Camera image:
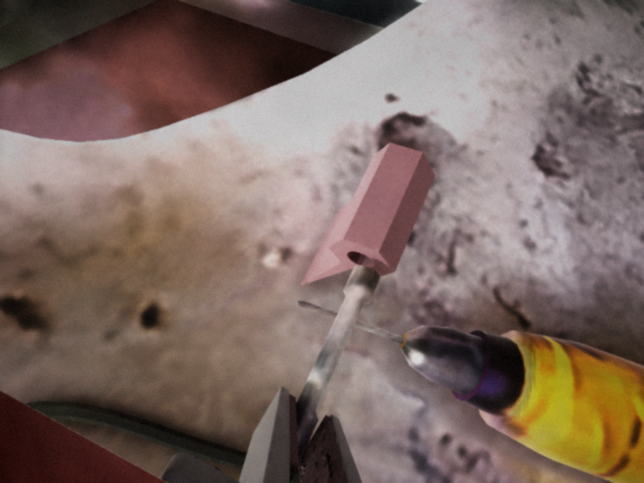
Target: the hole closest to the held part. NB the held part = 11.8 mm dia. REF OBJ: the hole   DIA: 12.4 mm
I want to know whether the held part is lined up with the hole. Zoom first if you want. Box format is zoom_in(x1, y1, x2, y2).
zoom_in(290, 210, 450, 370)
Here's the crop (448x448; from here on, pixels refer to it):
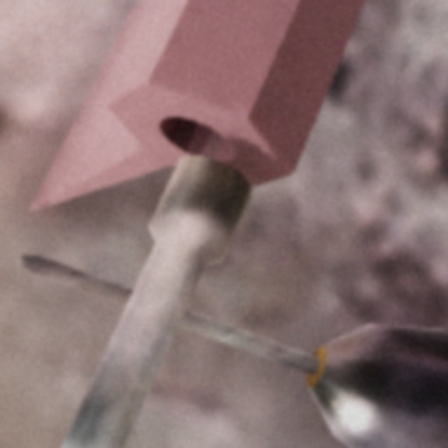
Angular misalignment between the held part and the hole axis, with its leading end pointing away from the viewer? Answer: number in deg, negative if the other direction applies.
1
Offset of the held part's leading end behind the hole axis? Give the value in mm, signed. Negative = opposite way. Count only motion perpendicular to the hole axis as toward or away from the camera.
-3.2
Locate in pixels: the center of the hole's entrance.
(197, 140)
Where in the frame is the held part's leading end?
(215, 177)
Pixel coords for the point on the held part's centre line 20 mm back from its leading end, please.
(162, 294)
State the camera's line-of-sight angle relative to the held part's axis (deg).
67
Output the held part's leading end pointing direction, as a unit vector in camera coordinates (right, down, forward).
[0.42, -0.81, 0.41]
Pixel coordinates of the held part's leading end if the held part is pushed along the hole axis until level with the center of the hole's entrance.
(229, 145)
